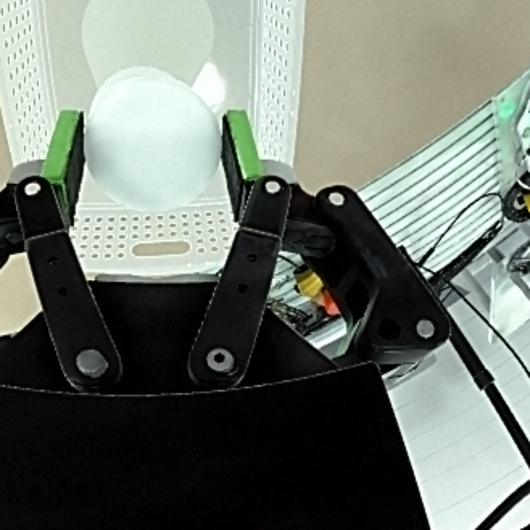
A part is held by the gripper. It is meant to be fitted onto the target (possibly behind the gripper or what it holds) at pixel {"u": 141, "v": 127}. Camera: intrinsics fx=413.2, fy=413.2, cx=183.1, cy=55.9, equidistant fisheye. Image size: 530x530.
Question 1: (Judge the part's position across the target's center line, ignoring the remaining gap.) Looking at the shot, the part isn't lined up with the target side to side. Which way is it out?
Right
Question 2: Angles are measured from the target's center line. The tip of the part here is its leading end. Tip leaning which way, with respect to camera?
Away from the camera.
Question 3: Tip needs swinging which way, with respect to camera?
Toward the camera.
